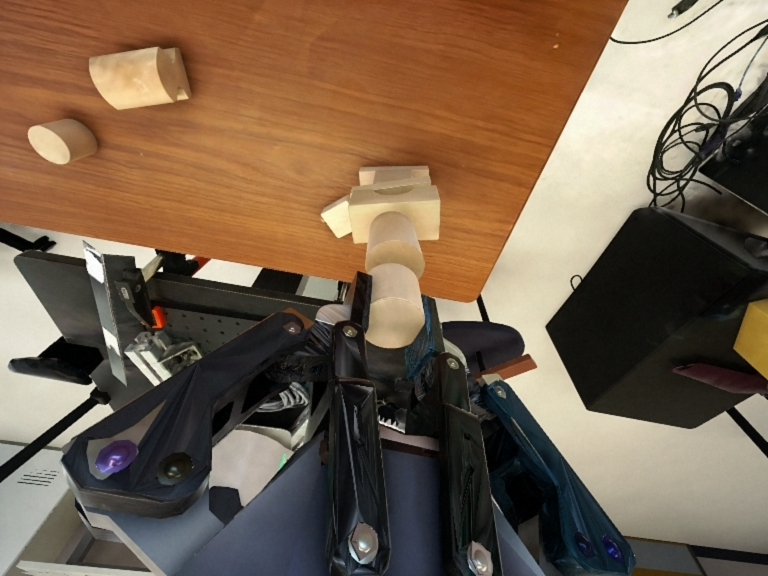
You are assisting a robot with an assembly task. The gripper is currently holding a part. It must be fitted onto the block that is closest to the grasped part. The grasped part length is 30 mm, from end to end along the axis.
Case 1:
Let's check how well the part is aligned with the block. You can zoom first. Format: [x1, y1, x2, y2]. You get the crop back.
[330, 200, 480, 350]
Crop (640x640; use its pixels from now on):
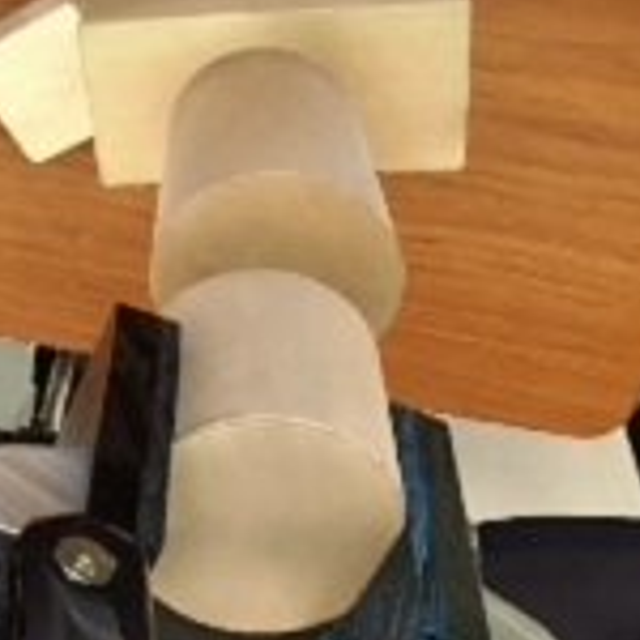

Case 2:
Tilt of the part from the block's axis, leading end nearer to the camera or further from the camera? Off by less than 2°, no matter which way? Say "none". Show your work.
If it were straight, the part would be seen about 38° from end-on
It's seen about 33° from end-on
Its back end leans 38 - 33 = 5° nearer to the camera, so its leading end points further from the camera
=> Further

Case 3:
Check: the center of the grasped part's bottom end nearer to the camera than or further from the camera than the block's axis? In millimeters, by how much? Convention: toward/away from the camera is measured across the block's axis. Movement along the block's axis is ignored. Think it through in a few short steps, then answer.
Leading end at [258, 371], block at [275, 286]
Gap along the axis ≈ 9.7 mm
Pushed straight on, it lands at [259, 324]
Its miss has a component of 38.3 px further from the camera
Scale that way ≈ 6.6 px/mm
Offset = 38.3 / 6.6 = 5.8 mm
=> Further, 5.8 mm

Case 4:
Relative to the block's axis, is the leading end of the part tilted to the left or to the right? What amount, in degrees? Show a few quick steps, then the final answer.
Leading end at [258, 371]
30 mm back along its center line: [263, 534]
If it were straight, that would be at [251, 553]
The difference has a component of 11.2 px to the right
At about 9.89 px/mm, that's 11.2 / 9.89 = 1.1 mm
Its back end leans asin(1.1 / 30) = 2° that way, so its leading end points to the left
=> Left, 2°

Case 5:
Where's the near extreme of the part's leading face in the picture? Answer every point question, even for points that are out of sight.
[260, 265]

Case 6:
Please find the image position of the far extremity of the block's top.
[272, 386]

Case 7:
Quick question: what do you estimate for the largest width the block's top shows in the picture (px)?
255 px

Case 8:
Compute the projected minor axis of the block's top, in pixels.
211 px

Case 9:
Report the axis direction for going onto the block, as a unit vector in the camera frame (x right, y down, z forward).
[0.04, -0.62, 0.79]

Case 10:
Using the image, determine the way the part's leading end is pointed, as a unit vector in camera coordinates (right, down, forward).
[0.00, -0.55, 0.84]

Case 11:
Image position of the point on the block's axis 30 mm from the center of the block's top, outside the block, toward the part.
[273, 447]
